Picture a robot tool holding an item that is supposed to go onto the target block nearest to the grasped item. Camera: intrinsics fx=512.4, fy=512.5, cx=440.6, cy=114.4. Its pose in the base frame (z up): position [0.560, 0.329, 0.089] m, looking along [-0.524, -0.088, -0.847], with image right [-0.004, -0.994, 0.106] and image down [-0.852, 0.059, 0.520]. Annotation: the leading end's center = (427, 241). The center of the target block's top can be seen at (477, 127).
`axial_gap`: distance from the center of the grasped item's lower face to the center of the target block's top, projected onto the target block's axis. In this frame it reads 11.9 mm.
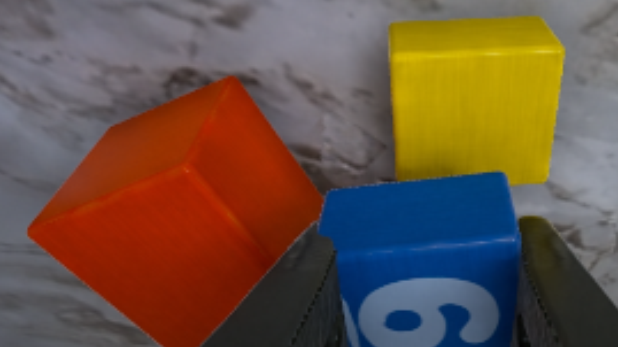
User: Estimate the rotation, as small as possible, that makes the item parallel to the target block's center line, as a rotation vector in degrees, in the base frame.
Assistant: [5, 0, 0]

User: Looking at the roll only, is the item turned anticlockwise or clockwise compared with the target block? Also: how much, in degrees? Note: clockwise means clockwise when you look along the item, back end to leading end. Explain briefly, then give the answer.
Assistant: Across its leading end, its midline runs from (344, 250) to (510, 233)
Matched to the target block, that would run from (342, 243) to (510, 240)
So it's rolled about 7° anticlockwise
So: 7 degrees anticlockwise

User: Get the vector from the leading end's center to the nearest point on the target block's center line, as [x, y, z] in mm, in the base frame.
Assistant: [14.4, -9.9, 0.0]

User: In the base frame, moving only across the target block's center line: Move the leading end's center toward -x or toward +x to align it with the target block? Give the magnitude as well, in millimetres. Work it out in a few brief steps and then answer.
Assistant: Move to the right ≈ 12.1 mm, along [0.16, -0.99, 0.00]
Move away from the viewer ≈ -12.6 mm, along [-0.99, -0.16, 0.00]
x: 12.1 × 0.16 + -12.6 × -0.99 = 14.4 mm
So: 14.4 mm +x

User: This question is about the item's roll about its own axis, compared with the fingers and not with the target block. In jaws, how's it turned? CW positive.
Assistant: -7°

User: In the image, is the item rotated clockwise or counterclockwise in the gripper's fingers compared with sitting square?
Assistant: counterclockwise

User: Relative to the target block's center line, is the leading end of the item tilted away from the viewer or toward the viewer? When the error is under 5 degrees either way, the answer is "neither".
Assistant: neither

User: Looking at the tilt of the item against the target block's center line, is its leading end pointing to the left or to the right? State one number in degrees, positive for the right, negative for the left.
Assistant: 4

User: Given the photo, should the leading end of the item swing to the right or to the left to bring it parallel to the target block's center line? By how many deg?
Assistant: 4 degrees left

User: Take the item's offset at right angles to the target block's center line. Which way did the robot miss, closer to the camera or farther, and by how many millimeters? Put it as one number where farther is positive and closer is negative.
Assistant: +12.6 mm

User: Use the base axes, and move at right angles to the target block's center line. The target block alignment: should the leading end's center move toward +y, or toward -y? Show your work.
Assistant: Move to the right ≈ 12.1 mm, along [0.16, -0.99, 0.00]
Move away from the viewer ≈ -12.6 mm, along [-0.99, -0.16, 0.00]
y: 12.1 × -0.99 + -12.6 × -0.16 = -10.0 mm
So: -y

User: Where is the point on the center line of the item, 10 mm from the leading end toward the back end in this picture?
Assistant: (427, 290)

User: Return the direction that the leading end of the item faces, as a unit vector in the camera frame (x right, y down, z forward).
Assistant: [-0.03, -0.52, 0.85]

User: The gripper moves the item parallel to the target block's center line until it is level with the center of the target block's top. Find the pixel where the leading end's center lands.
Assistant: (421, 195)

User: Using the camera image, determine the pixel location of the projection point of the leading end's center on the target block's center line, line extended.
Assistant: (489, 169)
